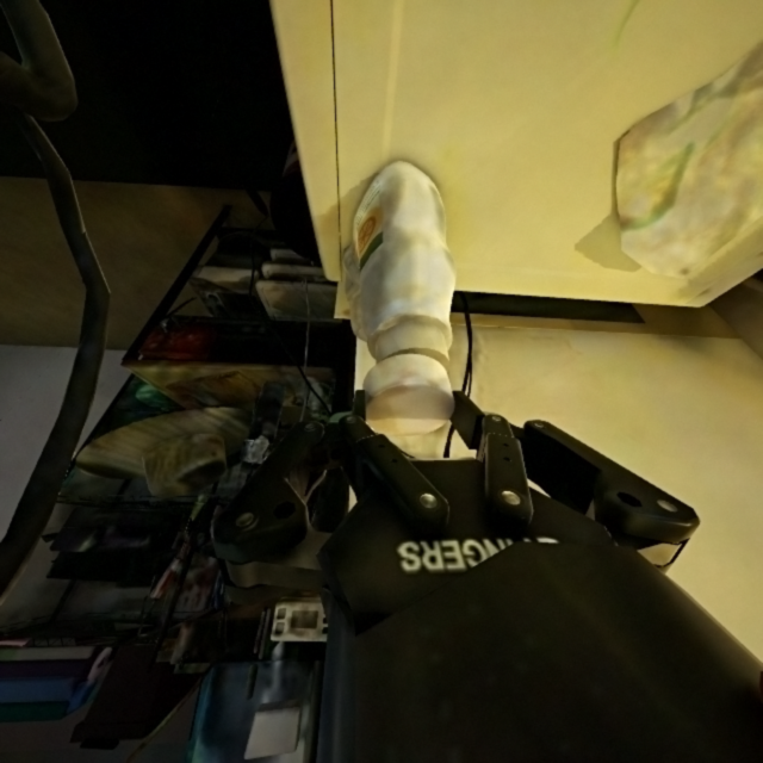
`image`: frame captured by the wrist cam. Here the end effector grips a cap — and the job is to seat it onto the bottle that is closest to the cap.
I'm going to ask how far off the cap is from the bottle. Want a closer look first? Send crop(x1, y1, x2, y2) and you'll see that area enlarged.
crop(320, 280, 510, 470)
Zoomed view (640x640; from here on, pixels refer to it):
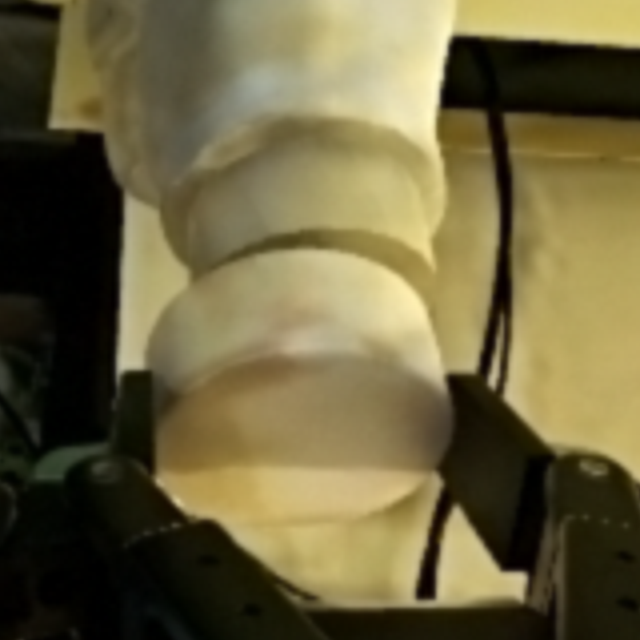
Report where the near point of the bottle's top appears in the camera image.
[307, 228]
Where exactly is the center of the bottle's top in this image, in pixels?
[313, 306]
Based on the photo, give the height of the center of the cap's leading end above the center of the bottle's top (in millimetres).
11 mm
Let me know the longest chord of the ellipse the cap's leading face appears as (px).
283 px
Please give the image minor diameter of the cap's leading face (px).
189 px
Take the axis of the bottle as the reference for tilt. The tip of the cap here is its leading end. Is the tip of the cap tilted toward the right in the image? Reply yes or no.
no
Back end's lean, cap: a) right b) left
a
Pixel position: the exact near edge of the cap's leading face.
[271, 247]
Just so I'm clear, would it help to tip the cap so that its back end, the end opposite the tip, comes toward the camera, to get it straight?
No
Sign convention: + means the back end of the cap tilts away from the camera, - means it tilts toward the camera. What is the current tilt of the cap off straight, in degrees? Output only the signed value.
-11
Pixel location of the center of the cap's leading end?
[286, 352]
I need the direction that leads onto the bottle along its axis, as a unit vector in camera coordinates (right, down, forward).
[-0.03, -0.85, 0.52]
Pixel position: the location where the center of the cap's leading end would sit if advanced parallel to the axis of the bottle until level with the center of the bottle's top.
[282, 309]
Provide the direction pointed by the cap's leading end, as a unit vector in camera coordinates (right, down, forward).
[-0.04, -0.73, 0.68]
